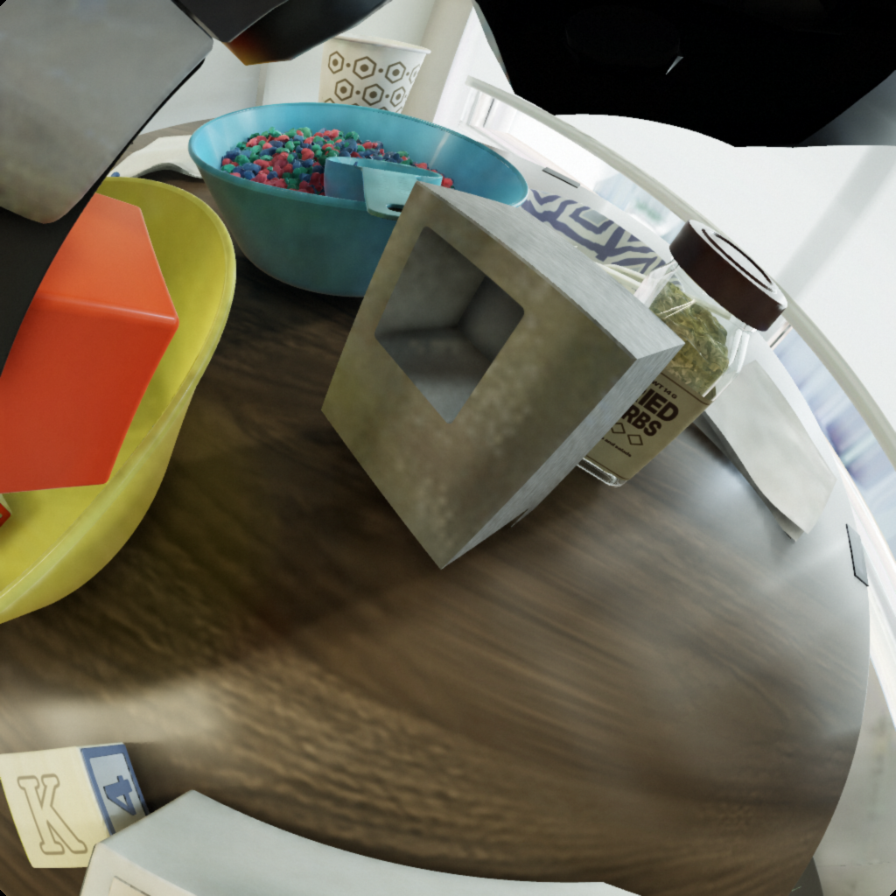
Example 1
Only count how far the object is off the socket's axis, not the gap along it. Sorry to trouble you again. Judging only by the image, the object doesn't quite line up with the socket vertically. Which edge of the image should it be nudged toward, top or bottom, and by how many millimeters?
Bottom, 5.0 mm
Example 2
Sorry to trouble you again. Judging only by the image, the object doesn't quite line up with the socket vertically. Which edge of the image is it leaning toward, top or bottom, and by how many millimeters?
Top, 5.0 mm
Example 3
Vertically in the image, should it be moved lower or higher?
Lower
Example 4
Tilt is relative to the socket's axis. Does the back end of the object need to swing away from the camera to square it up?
Yes
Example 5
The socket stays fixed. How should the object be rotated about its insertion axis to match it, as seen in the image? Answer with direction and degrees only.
counterclockwise 4 degrees
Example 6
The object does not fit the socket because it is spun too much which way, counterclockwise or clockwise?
clockwise
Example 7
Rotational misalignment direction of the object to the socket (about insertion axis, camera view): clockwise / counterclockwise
clockwise
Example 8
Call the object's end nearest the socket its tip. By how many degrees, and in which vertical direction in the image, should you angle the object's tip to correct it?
16° up
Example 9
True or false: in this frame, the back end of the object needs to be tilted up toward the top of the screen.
False
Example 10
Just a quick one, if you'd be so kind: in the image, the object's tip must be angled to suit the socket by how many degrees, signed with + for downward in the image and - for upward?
-16°
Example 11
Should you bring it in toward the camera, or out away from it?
In toward the camera
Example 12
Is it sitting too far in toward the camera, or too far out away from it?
Too far out away from it
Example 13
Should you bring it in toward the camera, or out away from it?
In toward the camera
